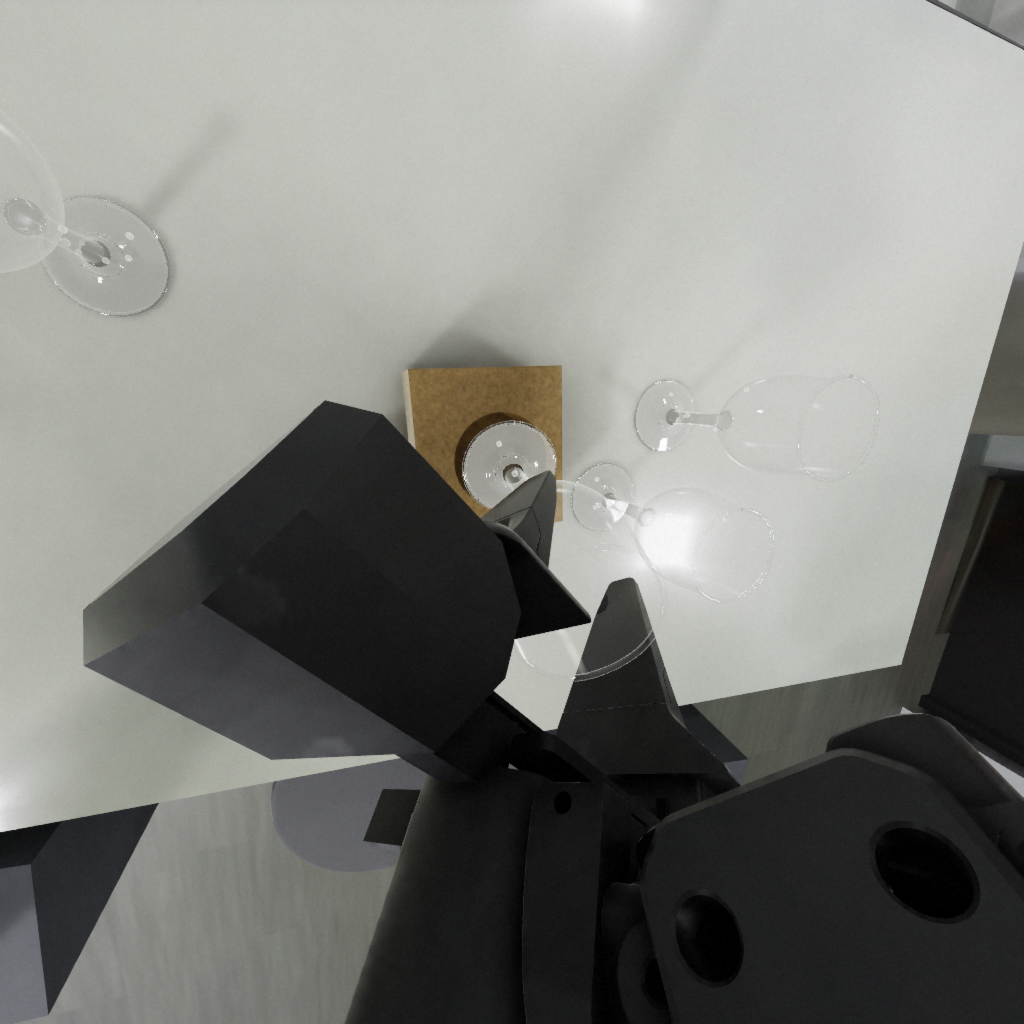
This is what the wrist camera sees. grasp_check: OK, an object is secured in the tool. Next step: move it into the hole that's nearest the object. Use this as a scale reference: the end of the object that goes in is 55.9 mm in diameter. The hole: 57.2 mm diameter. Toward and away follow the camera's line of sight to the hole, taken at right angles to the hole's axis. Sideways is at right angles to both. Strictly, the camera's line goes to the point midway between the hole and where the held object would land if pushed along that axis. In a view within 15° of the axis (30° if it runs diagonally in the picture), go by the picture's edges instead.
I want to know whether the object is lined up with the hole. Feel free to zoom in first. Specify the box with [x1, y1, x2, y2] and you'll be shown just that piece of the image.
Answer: [390, 310, 770, 690]
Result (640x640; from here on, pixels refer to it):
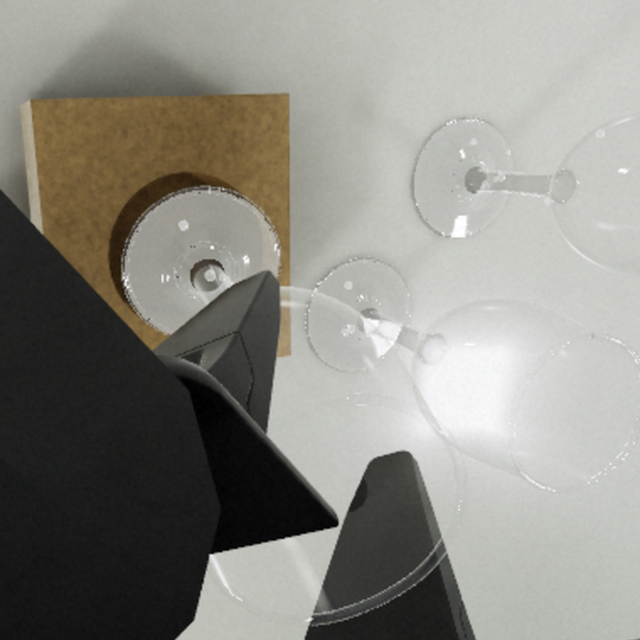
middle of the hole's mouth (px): (188, 254)
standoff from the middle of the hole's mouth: 9 mm
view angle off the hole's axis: 18 degrees
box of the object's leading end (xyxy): [120, 184, 279, 338]

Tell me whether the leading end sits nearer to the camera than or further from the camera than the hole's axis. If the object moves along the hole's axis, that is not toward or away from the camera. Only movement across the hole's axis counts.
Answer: further

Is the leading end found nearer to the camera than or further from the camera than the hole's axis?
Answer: further
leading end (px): (201, 265)

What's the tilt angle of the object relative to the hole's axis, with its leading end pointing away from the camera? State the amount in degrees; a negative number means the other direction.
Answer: 1

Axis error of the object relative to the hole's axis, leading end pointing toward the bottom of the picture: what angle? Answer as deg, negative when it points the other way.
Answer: -12

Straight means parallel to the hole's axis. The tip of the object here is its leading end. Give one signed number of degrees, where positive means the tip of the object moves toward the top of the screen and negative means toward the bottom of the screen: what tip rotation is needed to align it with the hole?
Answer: -12
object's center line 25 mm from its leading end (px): (214, 291)
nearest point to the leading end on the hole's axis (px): (195, 257)
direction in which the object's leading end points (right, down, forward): [-0.17, -0.42, 0.89]
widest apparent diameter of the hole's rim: 162 px
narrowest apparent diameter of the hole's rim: 153 px
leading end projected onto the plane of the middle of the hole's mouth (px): (194, 261)
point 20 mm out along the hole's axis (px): (204, 262)
